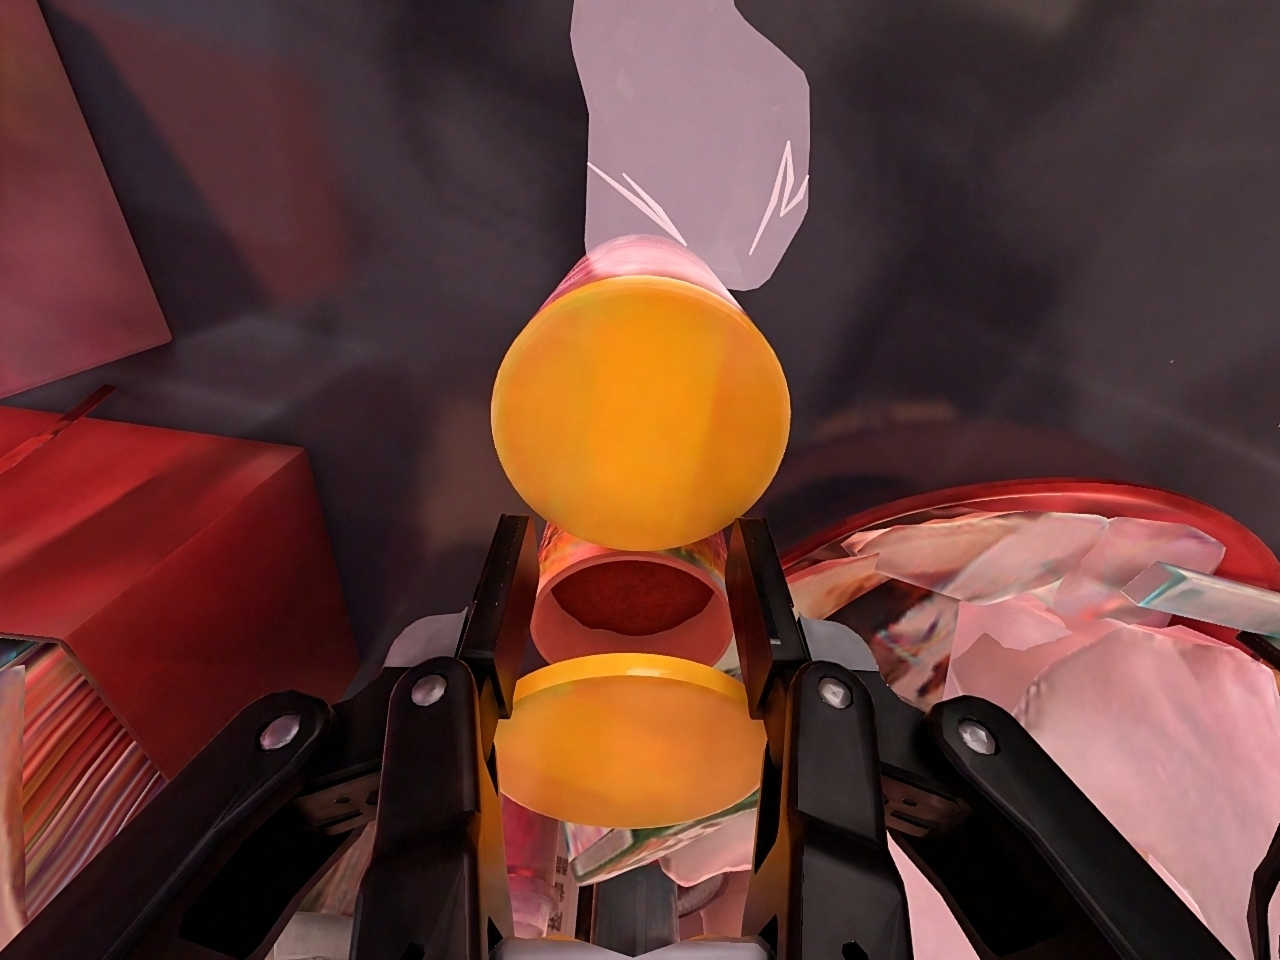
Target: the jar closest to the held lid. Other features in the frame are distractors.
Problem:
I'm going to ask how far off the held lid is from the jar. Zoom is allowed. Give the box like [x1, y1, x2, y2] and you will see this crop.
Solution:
[360, 430, 890, 960]
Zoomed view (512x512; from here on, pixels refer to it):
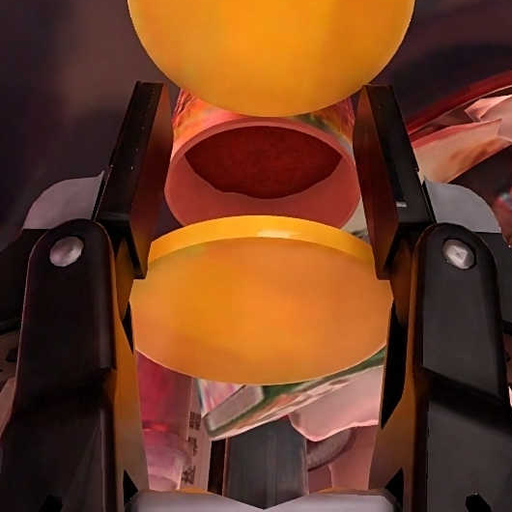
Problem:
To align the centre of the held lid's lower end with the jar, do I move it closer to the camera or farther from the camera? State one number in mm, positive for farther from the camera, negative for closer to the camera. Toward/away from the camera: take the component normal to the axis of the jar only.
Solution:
+4.9
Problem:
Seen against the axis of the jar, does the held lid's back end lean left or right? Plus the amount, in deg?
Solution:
1° right
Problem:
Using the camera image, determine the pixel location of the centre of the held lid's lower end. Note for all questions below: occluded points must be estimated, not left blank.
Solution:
x=259, y=304
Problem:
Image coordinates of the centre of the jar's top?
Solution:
x=262, y=195
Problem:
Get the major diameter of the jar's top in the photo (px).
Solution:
198
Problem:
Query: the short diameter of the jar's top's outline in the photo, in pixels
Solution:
132
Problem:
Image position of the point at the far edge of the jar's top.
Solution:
x=261, y=254
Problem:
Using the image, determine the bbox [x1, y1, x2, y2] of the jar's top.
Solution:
[164, 121, 360, 253]
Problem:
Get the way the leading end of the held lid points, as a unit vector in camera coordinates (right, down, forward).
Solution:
[-0.01, -0.54, 0.84]
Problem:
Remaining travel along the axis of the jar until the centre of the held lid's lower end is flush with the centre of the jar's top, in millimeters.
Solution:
35.9 mm
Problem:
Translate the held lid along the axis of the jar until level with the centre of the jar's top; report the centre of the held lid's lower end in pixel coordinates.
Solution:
x=262, y=184
